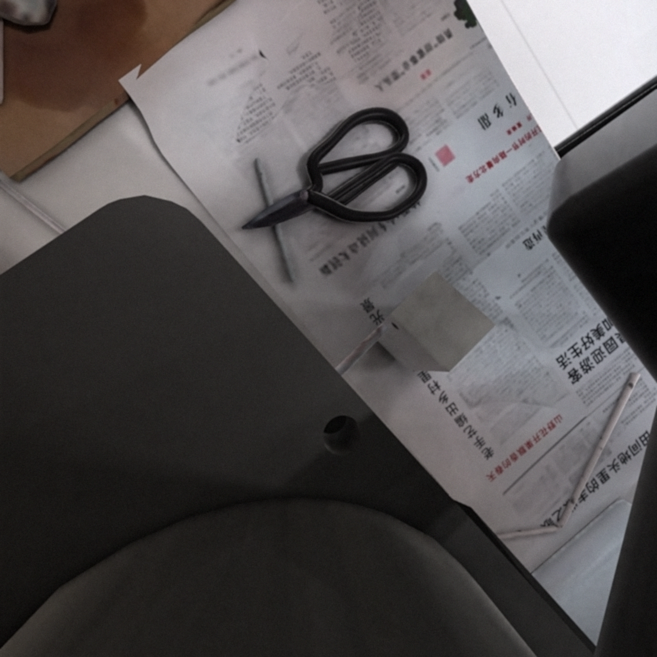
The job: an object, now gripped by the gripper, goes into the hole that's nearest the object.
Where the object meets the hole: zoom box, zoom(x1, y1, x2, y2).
zoom(320, 280, 420, 380)
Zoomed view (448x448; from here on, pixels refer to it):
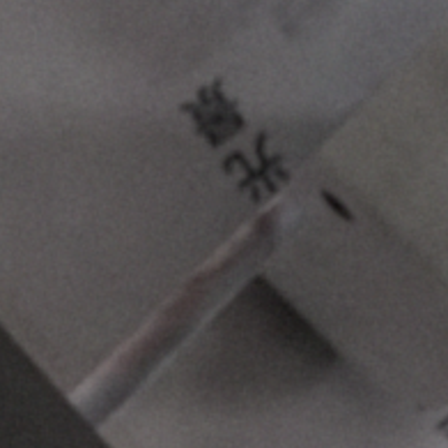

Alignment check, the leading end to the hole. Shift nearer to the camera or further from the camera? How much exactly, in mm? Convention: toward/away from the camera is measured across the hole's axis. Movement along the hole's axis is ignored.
Further, 5.9 mm

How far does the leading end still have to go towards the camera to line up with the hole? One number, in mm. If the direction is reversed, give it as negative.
-5.9

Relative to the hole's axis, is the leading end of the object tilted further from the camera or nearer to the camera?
Further

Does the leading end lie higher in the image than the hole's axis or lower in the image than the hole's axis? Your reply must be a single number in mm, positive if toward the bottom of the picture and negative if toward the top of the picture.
-3.4

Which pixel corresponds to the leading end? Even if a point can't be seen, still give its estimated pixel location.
x=291, y=210

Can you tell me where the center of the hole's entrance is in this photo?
x=337, y=206

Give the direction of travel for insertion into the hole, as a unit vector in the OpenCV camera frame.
[0.72, -0.69, 0.06]

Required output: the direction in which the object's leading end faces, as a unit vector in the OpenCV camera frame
[0.72, -0.67, 0.16]

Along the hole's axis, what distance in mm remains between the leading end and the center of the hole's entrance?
5.7 mm

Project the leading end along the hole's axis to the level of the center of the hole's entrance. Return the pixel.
x=325, y=177
